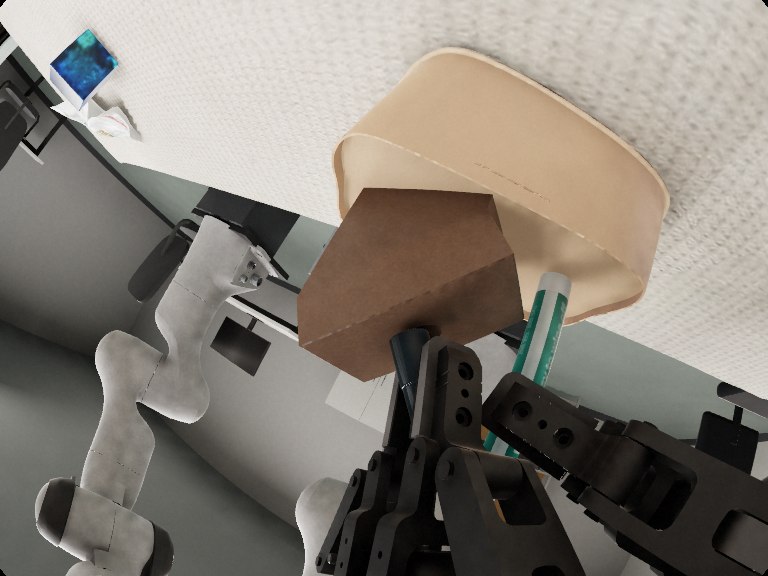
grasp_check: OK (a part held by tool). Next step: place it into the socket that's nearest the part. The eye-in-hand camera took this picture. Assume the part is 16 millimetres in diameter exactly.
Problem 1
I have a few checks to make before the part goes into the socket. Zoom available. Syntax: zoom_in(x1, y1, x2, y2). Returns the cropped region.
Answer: zoom_in(310, 270, 450, 410)
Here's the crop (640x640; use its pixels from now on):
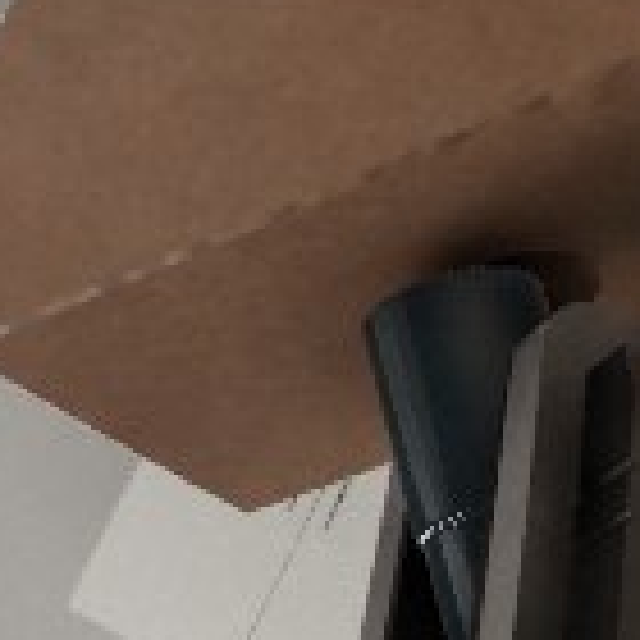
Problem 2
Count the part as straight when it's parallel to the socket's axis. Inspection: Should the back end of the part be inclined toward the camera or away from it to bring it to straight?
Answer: The back end should be inclined 7° toward the camera.
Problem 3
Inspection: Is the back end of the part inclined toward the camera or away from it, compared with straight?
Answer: The back end is inclined 7° away from the camera.
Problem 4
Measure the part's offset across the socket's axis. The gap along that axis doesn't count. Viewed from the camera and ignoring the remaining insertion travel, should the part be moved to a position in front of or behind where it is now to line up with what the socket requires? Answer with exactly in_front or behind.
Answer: behind
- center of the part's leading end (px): (450, 307)
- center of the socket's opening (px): (512, 302)
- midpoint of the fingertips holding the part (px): (571, 474)
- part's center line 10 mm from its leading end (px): (480, 415)
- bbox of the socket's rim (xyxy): [420, 251, 602, 349]
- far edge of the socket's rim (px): (521, 342)
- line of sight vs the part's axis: 69 degrees
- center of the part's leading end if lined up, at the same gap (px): (520, 331)
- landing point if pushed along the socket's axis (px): (442, 277)
